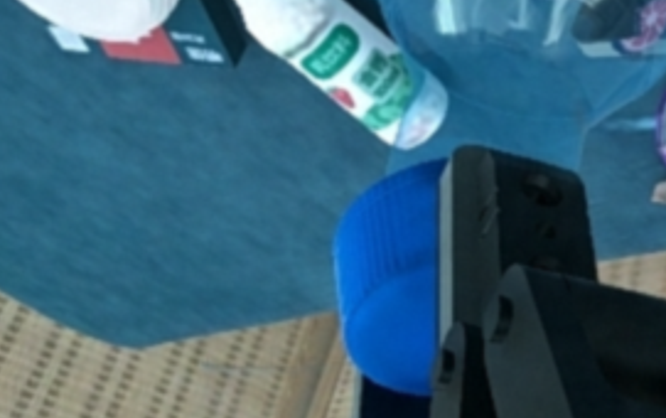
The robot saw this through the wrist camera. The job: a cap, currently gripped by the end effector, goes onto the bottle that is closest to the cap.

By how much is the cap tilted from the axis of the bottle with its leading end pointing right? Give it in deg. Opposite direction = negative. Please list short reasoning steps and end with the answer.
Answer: Leading end at (449, 238)
10 mm back along its center line: (458, 282)
If it were straight, that would be at (435, 288)
The difference has a component of 20.7 px right
At about 5.89 px/mm, that's 20.7 / 5.89 = 3.5 mm
Its rear end leans asin(3.5 / 10) = 20° that way, so its leading end points left
So: -20

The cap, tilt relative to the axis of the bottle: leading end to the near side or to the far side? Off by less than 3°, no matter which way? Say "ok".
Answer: far side

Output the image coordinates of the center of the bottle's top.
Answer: (475, 193)

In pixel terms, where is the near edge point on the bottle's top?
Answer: (490, 143)

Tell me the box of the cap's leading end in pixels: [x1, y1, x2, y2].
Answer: [333, 155, 562, 309]

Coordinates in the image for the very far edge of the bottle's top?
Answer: (463, 237)

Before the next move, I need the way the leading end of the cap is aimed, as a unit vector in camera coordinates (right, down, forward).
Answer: [-0.17, -0.71, 0.68]

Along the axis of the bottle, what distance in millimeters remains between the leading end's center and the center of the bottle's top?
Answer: 10.0 mm

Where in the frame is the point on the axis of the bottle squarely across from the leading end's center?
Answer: (463, 240)

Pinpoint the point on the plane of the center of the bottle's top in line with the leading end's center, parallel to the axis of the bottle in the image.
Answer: (462, 191)
